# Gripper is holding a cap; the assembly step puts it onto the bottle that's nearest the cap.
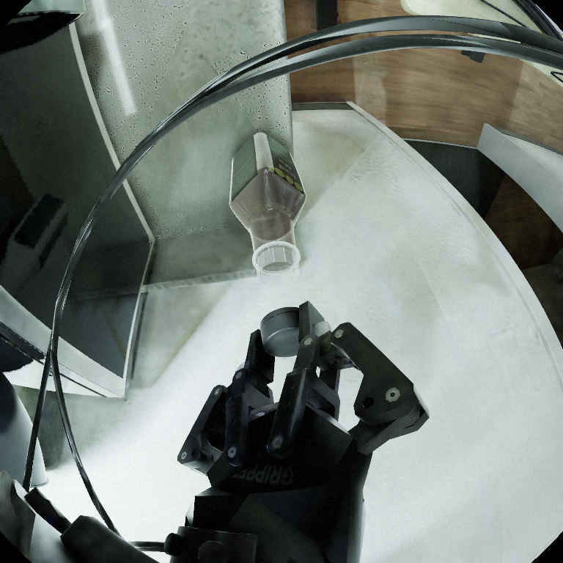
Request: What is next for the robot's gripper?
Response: Tilt the cap's tail end 3.5 degrees left and 6.2 degrees farther from the camera, pivoting on its leading end. Shift the cap 11.1 mm closer to the camera. Then push it straight on.
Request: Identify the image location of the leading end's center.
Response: [285, 323]
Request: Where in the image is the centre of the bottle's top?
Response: [278, 275]
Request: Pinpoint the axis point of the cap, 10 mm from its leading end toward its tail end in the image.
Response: [288, 334]
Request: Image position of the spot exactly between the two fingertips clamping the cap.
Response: [286, 324]
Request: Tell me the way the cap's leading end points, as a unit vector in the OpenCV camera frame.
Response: [-0.17, -0.71, 0.69]
